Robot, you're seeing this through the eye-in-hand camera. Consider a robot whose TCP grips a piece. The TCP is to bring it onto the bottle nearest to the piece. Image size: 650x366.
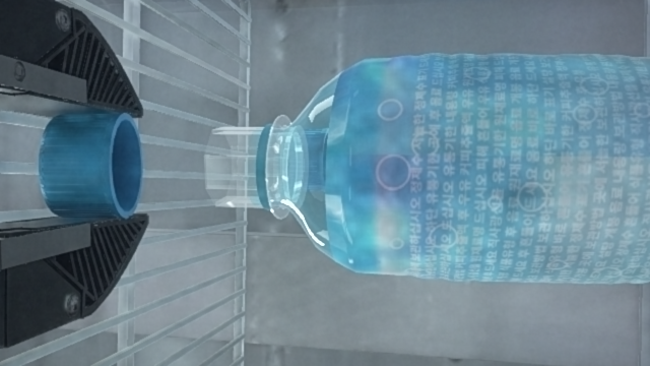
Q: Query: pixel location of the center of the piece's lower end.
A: (128, 165)

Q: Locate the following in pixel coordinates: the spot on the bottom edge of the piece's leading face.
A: (128, 218)

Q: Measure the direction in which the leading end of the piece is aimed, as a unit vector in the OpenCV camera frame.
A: [1.00, -0.01, 0.03]

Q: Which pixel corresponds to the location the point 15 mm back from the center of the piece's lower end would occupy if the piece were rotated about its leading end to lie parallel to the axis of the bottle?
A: (83, 165)

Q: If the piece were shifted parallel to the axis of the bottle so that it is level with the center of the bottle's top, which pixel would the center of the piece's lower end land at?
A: (199, 166)

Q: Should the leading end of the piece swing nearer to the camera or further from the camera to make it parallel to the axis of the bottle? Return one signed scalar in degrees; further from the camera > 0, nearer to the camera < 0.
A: -13

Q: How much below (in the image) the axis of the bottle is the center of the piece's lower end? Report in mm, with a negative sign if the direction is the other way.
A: 0.3

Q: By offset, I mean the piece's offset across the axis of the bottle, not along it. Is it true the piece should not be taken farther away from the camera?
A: No

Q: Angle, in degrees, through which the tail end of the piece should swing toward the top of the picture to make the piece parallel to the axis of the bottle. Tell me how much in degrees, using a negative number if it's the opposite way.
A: 1
